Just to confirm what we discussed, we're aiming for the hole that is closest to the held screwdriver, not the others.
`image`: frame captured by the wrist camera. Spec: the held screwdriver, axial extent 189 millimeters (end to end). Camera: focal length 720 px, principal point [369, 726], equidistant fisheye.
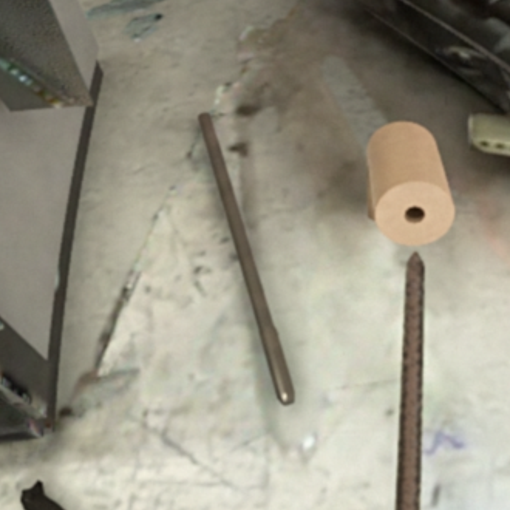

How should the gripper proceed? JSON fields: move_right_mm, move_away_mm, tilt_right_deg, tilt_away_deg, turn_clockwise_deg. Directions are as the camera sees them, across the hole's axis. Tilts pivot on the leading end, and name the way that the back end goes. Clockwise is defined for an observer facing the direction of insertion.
{"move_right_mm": 1.7, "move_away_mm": 0.7, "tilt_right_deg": 6, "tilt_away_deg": 0, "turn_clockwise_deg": 0}
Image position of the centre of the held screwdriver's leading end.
[415, 253]
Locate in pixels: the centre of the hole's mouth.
[414, 214]
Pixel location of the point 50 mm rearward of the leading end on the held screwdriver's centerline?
[412, 384]
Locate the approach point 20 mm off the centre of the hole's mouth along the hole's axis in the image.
[421, 251]
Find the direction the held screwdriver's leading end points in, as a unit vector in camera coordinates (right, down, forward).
[0.05, -0.95, 0.31]
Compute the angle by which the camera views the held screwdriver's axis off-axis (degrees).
34.3°
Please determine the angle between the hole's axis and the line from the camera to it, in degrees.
30.7°
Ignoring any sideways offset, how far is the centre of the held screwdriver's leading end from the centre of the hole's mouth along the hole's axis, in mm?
21.5 mm
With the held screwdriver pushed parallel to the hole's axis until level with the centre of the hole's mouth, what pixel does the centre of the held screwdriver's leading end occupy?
[408, 213]
